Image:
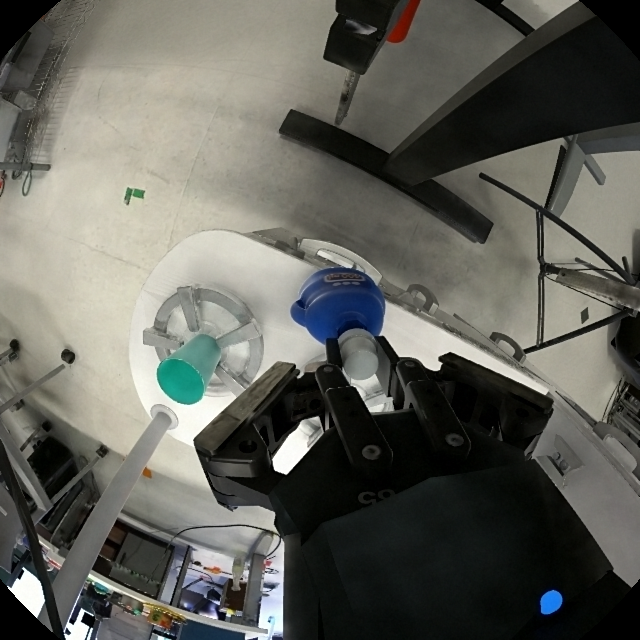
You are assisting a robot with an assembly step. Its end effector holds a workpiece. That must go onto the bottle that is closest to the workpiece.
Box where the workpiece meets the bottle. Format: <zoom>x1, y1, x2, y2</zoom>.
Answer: <zoom>310, 270, 410, 370</zoom>
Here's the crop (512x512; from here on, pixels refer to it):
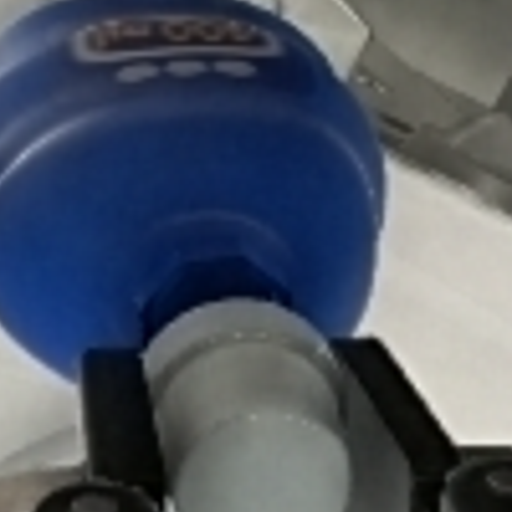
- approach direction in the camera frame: [-0.01, -0.34, 0.94]
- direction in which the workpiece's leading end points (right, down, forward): [-0.01, -0.34, 0.94]
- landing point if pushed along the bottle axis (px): (228, 372)
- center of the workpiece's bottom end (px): (234, 395)
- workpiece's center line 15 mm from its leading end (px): (252, 453)
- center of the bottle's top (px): (218, 330)
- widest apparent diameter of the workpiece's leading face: 209 px
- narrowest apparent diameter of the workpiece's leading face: 186 px
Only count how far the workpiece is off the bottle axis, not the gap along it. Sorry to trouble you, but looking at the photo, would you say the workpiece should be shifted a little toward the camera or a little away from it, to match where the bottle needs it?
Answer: toward
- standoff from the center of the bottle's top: 6.4 mm
